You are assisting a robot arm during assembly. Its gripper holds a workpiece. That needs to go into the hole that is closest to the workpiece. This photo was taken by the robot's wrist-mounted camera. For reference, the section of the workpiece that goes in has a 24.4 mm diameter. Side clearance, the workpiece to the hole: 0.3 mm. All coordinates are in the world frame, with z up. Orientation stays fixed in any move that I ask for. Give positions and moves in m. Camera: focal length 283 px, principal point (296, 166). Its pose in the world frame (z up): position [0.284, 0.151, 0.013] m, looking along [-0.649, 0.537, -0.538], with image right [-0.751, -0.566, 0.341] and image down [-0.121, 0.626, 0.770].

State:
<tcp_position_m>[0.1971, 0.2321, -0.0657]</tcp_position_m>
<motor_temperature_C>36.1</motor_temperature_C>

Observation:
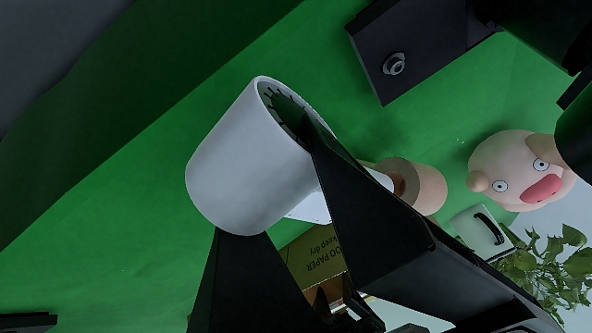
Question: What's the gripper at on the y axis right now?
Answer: 0.2321
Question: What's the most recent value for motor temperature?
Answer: 36.1 C
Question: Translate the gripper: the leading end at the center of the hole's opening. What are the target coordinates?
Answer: [0.1813, 0.2290, -0.0680]
